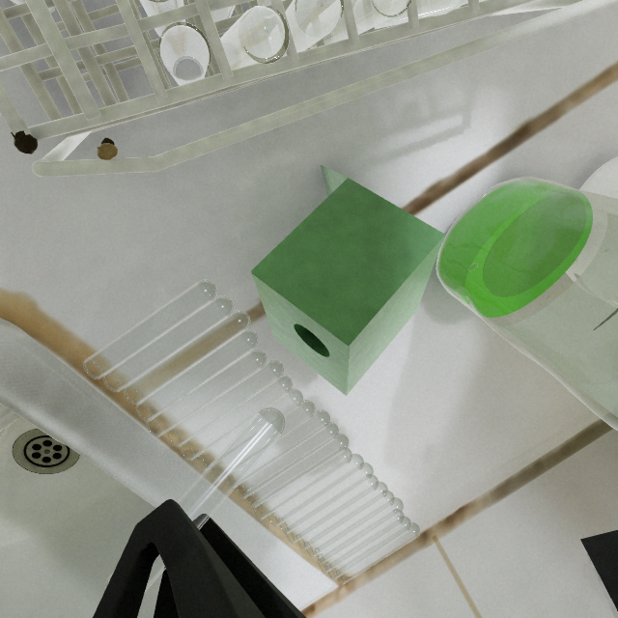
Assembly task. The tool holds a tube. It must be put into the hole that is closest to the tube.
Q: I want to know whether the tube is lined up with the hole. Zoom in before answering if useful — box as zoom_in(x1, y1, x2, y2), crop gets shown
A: zoom_in(130, 220, 410, 500)
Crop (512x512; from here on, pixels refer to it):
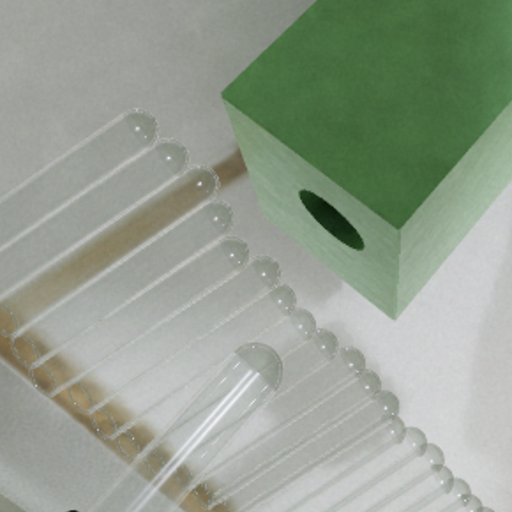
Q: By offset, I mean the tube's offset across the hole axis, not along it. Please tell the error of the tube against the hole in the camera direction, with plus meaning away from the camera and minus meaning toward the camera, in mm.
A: +6 mm
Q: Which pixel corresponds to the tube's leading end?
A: [274, 349]
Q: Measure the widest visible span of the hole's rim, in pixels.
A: 87 px
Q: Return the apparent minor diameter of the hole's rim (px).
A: 22 px
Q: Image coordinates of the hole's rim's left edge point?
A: [298, 191]
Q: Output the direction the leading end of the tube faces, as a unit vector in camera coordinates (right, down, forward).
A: [0.66, -0.69, 0.31]
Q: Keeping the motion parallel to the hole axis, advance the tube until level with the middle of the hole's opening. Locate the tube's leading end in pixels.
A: [358, 254]
